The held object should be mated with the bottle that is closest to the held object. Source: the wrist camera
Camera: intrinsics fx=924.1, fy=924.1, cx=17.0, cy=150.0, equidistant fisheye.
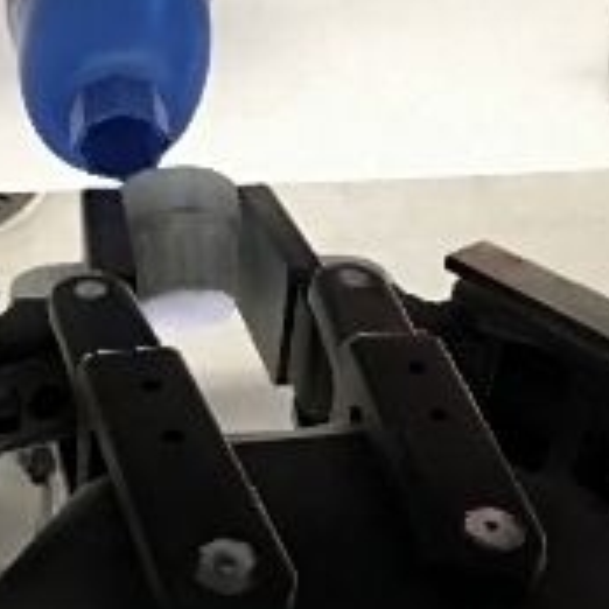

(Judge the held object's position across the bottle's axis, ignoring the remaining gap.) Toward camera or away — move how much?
2.5 mm toward the camera.
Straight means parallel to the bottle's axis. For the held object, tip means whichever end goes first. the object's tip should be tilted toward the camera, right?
no
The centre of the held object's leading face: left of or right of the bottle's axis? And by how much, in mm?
9.1 mm right
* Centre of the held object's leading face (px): (173, 199)
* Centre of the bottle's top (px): (120, 146)
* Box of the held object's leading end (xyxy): [109, 163, 238, 230]
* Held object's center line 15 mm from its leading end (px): (181, 270)
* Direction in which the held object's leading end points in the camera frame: [-0.01, -0.83, 0.56]
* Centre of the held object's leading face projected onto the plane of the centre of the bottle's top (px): (167, 150)
